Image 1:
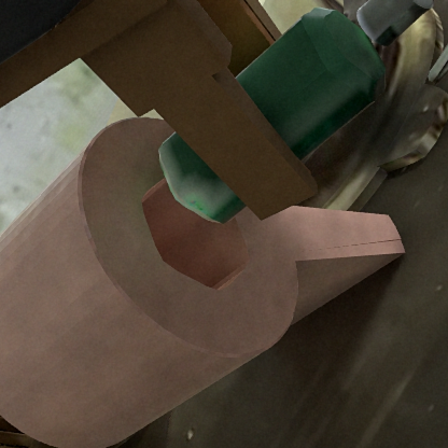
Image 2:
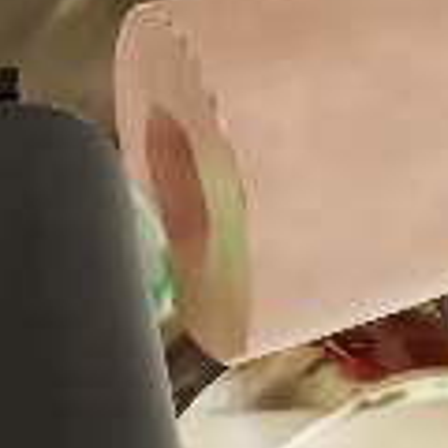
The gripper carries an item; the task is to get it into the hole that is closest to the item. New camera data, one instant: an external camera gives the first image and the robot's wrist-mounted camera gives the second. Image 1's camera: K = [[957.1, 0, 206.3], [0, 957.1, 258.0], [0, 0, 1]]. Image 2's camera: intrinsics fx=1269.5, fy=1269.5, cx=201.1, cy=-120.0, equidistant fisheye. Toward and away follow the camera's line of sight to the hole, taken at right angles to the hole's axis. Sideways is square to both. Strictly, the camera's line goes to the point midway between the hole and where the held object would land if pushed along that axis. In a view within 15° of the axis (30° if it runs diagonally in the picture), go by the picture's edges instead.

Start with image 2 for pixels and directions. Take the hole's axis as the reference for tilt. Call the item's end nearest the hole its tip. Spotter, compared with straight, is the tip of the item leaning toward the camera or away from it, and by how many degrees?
Toward the camera, 4°
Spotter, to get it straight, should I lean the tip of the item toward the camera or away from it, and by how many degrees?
Away from the camera, 4°
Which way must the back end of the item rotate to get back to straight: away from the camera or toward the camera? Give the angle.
Toward the camera, 4°
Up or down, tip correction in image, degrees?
Down 3°
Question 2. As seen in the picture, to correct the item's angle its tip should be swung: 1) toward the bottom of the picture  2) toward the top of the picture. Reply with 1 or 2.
1
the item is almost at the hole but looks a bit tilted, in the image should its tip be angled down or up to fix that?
its tip should be angled down.
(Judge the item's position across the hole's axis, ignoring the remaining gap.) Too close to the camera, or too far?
Too close.
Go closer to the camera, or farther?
Farther.
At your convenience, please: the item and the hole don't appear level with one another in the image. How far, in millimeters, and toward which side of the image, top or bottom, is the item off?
Toward the bottom, 8 mm
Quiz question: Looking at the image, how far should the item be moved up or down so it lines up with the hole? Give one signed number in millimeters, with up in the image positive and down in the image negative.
+8 mm
